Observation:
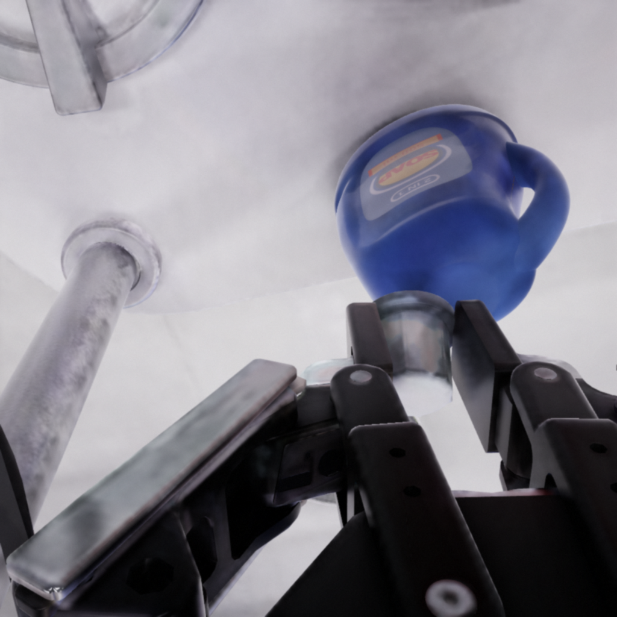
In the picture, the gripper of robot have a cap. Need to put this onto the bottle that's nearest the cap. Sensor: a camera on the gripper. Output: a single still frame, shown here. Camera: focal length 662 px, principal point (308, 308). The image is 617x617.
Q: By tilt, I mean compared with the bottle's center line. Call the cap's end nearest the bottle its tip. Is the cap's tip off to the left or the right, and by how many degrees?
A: The right, 7°
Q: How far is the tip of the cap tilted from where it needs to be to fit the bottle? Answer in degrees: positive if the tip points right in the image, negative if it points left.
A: +7°
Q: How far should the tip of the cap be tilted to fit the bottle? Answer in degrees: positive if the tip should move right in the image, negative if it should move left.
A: -7°
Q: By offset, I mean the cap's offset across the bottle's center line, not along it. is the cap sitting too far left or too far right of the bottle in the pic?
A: too far left
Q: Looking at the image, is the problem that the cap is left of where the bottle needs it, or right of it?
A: It's left of it.
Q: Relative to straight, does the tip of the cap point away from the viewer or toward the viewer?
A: toward
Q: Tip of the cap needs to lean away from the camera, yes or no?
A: Yes
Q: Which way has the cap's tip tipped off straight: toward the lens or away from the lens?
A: Toward the lens, by 14°.
